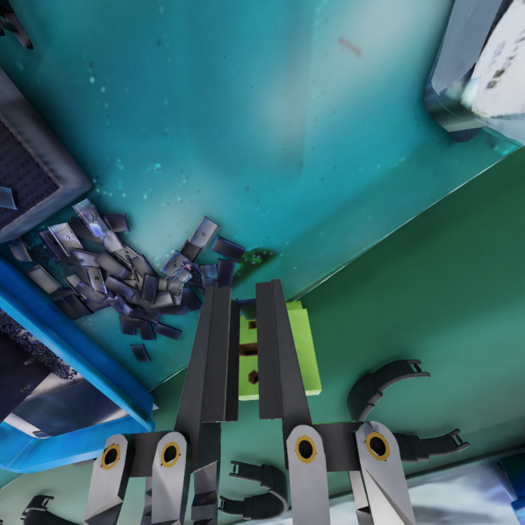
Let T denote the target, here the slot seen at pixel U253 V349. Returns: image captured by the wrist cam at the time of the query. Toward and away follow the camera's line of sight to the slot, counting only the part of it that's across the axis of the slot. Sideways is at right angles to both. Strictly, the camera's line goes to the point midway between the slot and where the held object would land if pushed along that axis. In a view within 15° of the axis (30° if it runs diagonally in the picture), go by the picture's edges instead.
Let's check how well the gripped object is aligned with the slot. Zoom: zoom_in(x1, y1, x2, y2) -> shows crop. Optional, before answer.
zoom_in(200, 290, 300, 390)
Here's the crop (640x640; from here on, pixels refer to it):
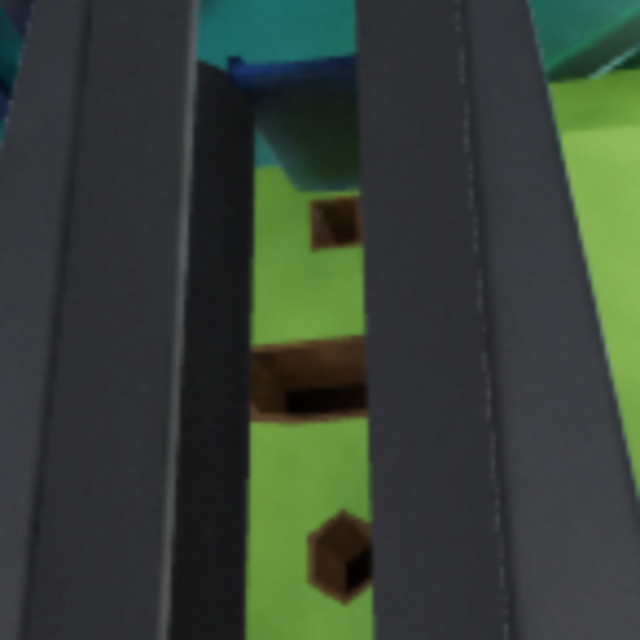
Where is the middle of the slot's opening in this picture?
[339, 377]
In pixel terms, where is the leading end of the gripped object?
[368, 179]
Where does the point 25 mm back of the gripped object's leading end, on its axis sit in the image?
[320, 74]
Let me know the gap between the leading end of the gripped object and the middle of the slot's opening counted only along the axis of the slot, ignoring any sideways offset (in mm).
14.9 mm
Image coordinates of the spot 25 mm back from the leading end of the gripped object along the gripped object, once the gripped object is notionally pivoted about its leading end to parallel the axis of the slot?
[317, 73]
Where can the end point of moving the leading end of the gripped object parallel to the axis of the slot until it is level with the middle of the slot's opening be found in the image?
[391, 228]
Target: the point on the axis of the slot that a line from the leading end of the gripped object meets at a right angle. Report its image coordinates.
[309, 338]
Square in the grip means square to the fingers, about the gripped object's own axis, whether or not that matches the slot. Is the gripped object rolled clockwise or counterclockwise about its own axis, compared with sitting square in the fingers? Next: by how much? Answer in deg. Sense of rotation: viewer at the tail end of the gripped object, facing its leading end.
0°
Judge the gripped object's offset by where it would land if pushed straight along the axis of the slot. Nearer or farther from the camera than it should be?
farther
